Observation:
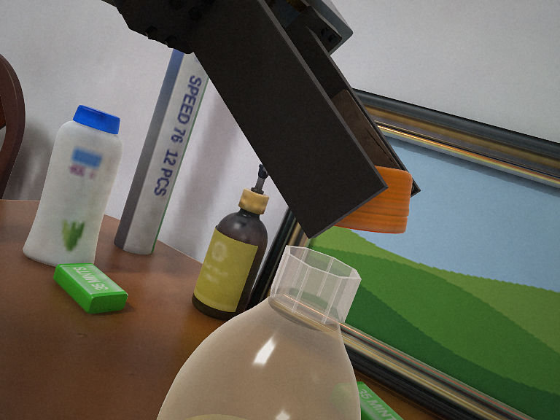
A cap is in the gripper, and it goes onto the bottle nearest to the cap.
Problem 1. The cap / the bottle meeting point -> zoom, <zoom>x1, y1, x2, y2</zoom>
<zoom>260, 120, 460, 320</zoom>
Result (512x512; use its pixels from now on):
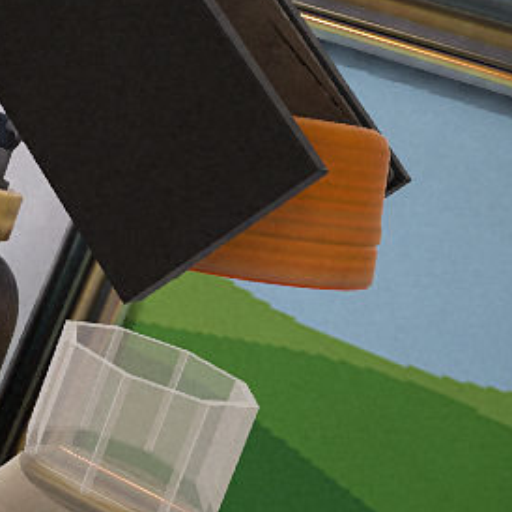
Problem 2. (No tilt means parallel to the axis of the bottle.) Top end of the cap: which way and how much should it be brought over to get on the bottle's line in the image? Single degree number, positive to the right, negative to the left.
12°
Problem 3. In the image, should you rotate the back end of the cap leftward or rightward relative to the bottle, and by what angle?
Rightward, 12°
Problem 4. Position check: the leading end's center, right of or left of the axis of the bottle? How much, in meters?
right, 0.0053 m
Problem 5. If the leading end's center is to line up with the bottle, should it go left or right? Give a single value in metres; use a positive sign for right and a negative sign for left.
-0.0053
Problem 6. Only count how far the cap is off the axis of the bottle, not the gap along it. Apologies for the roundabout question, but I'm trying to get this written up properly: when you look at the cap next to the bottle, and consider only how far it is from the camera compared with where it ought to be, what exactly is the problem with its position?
It's too far from the camera
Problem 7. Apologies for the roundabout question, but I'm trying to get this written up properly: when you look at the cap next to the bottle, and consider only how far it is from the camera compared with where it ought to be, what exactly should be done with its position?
Move it closer to the camera
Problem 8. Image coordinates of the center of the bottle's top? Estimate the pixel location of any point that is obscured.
(159, 362)
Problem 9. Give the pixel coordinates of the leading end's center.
(241, 266)
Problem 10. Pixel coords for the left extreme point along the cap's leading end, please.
(117, 246)
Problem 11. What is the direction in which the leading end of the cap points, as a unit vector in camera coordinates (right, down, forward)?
[-0.14, 0.99, 0.09]
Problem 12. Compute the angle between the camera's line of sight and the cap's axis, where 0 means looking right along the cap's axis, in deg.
84°
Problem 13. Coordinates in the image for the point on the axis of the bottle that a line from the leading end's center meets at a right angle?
(200, 254)
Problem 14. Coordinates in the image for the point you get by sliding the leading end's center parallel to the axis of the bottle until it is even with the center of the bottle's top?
(201, 370)
